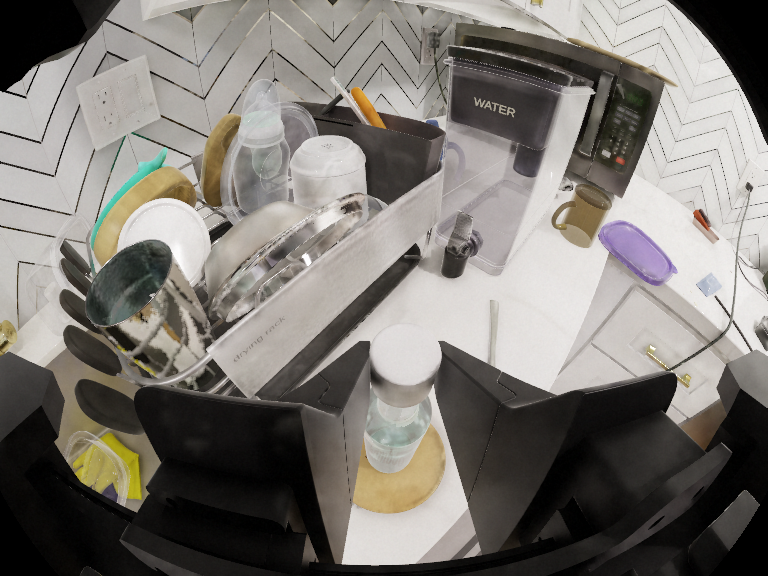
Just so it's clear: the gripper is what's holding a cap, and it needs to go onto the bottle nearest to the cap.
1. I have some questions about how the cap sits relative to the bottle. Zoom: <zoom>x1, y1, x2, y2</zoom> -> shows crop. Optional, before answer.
<zoom>330, 320, 460, 450</zoom>
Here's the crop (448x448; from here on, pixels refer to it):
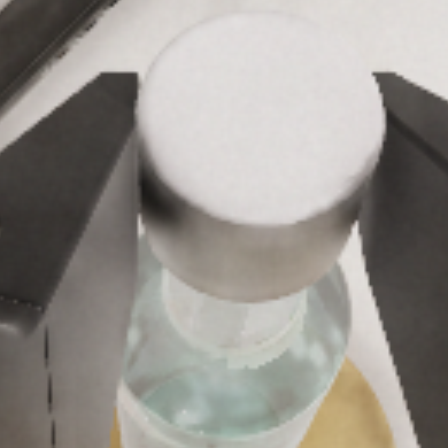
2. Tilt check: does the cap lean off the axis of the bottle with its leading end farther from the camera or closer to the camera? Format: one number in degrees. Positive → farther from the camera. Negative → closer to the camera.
1
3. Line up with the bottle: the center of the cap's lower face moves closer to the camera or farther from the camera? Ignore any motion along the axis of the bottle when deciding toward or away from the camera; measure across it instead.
Farther
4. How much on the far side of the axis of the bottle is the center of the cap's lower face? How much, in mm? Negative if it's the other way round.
-3.1
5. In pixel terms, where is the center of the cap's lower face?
(247, 202)
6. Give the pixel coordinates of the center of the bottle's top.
(244, 239)
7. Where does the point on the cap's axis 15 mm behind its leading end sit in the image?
(257, 138)
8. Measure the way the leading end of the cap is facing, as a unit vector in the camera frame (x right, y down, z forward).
[-0.01, 0.66, 0.75]
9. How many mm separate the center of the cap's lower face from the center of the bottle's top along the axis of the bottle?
17.1 mm
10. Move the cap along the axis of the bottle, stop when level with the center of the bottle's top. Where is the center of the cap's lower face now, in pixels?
(237, 261)
